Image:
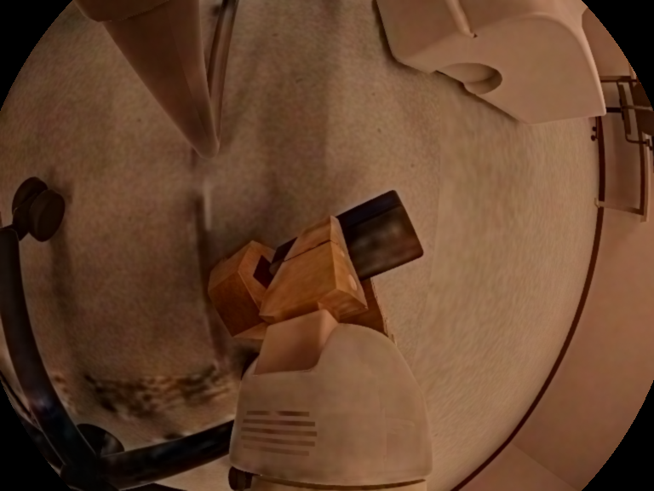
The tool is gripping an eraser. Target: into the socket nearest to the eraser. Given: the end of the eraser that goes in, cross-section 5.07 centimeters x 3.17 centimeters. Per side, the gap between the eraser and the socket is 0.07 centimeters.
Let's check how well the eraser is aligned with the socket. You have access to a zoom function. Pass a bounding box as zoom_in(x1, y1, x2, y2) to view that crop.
zoom_in(180, 90, 470, 380)
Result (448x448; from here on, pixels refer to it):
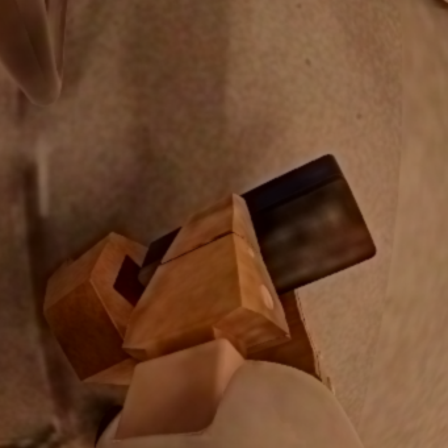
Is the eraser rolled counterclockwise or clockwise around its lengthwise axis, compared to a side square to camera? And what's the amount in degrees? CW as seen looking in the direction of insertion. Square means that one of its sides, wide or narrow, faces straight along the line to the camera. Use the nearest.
Counterclockwise, 32°
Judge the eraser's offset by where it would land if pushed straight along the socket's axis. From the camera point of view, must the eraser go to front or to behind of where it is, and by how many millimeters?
To front, 4 mm
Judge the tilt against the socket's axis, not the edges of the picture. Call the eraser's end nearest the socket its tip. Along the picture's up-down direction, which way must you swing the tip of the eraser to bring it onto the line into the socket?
Downward
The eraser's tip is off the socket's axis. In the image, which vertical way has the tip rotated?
Up
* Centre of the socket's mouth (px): (149, 297)
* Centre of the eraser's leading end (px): (166, 288)
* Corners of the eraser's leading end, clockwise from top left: (148, 245), (191, 296), (185, 331), (135, 278)
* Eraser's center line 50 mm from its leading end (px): (237, 257)
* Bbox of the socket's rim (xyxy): [112, 253, 180, 341]
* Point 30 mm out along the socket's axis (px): (185, 275)
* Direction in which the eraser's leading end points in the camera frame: [-0.85, 0.40, 0.34]
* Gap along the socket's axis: 12 mm
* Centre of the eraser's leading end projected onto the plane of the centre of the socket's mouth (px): (152, 296)
